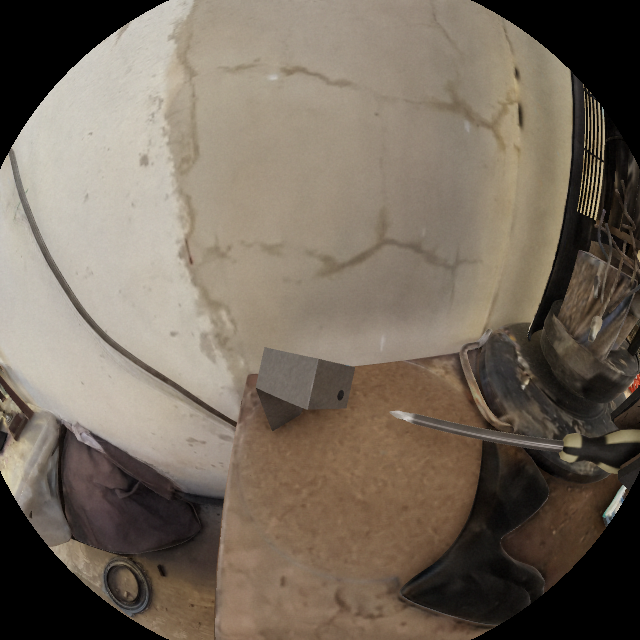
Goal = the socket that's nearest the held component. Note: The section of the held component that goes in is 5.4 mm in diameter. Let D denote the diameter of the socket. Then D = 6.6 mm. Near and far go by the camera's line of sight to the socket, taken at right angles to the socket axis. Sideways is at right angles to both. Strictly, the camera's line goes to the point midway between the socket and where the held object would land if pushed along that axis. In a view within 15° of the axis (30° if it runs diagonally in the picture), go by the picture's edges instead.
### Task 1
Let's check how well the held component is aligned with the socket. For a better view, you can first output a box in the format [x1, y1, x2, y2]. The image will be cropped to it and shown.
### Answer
[300, 330, 460, 490]
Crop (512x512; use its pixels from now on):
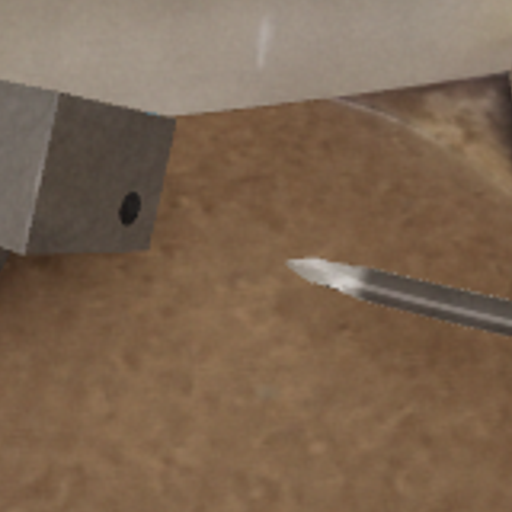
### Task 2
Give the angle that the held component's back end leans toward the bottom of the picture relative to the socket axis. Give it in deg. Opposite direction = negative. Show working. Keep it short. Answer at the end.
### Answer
Leading end at (287, 262)
30 mm back along its center line: (461, 307)
If it were straight, that would be at (462, 303)
The difference has a component of 4.6 px toward the bottom of the picture
At about 6.65 px/mm, that's 4.6 / 6.65 = 0.7 mm
Its back end leans asin(0.7 / 30) = 1° that way, so its leading end points toward the top of the picture
So: +1
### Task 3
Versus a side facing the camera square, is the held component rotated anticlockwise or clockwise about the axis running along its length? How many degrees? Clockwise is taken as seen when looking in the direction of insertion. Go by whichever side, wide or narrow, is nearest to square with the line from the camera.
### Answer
Can't tell exactly from this view: somewhere between 24° clockwise and 21° anticlockwise. A closer look or another angle would help.
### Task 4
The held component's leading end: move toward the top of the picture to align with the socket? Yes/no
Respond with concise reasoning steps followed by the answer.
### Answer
Leading end at (287, 262), socket at (130, 208)
Gap along the axis ≈ 32.6 mm
Pushed straight in, it lands at (129, 219)
Its miss has a component of 10.0 px toward the bottom of the picture
Scale that way ≈ 5.33 px/mm
Offset = 10.0 / 5.33 = 1.9 mm
So: yes
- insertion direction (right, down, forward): [-0.75, -0.05, 0.66]
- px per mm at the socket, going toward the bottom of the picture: 5.3
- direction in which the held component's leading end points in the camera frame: [-0.75, -0.08, 0.66]
